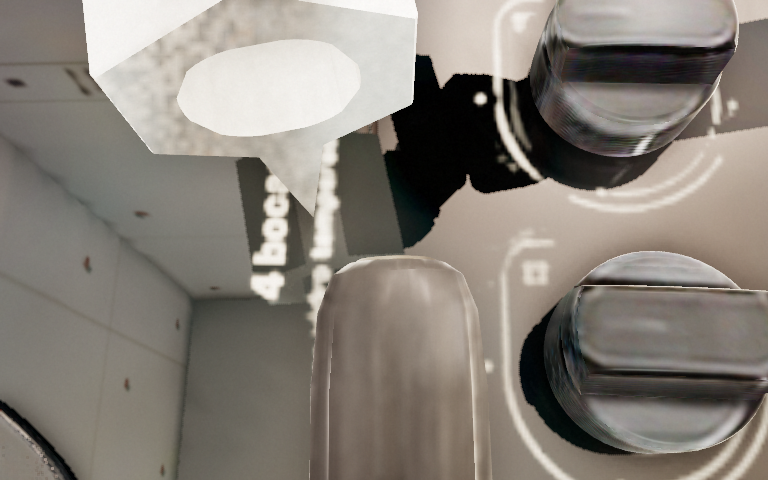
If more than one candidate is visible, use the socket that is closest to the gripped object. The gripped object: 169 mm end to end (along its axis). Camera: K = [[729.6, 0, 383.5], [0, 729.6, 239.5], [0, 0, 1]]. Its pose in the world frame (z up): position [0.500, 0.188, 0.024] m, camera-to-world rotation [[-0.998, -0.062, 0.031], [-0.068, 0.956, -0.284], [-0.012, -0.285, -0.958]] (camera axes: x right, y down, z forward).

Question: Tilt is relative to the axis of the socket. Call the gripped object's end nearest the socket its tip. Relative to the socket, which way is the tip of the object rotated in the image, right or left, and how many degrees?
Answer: Right, 10.6 degrees
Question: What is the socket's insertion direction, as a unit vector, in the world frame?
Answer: [0.27, -0.96, 0.00]
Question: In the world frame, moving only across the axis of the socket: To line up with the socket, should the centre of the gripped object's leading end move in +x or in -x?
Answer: +x
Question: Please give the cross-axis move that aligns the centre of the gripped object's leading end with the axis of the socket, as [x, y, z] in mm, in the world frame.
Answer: [13.4, 3.7, 4.6]
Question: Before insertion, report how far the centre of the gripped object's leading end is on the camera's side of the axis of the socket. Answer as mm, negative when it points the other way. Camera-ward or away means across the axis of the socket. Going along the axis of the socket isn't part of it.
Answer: -5
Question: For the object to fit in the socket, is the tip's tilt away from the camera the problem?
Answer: No
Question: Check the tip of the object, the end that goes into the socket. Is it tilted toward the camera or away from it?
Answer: Toward the camera
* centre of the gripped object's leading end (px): [396, 260]
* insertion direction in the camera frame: [-0.20, -0.94, 0.28]
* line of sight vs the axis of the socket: 60.9°
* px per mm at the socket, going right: 6.4
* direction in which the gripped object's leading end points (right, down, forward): [-0.02, -0.99, 0.16]
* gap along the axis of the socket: 29 mm
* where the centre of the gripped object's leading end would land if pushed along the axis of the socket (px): [359, 90]
